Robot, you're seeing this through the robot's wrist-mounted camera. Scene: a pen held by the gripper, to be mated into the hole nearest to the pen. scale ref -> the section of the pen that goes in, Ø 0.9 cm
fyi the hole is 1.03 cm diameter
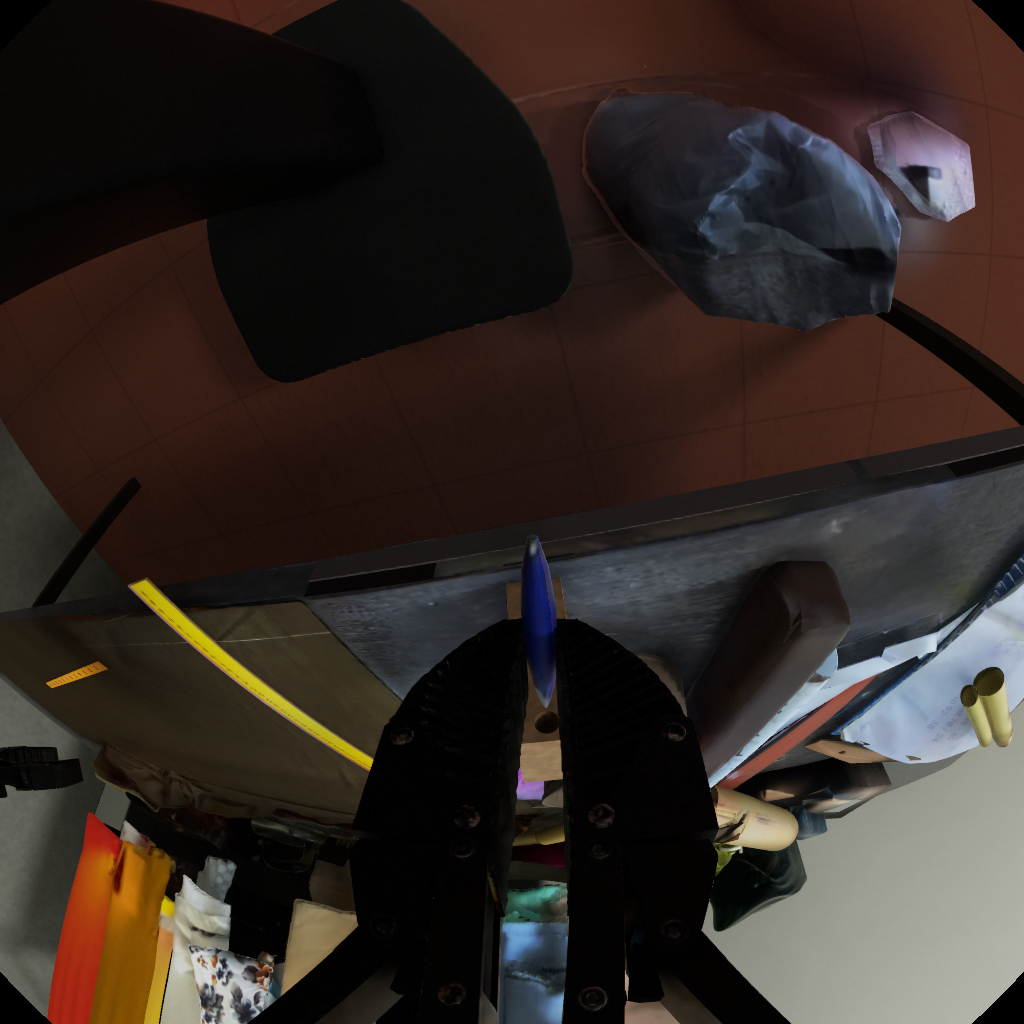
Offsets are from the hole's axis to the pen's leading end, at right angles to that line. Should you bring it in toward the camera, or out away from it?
Out away from it
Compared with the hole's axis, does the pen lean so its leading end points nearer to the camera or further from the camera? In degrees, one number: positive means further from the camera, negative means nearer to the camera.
+1
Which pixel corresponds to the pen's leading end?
(545, 706)
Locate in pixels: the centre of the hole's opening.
(546, 722)
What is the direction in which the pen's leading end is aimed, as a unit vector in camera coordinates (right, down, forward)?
[0.09, 0.75, 0.66]
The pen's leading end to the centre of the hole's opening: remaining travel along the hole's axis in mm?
23 mm
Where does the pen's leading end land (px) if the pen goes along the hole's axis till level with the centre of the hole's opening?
(547, 730)
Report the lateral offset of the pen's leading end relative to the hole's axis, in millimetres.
4
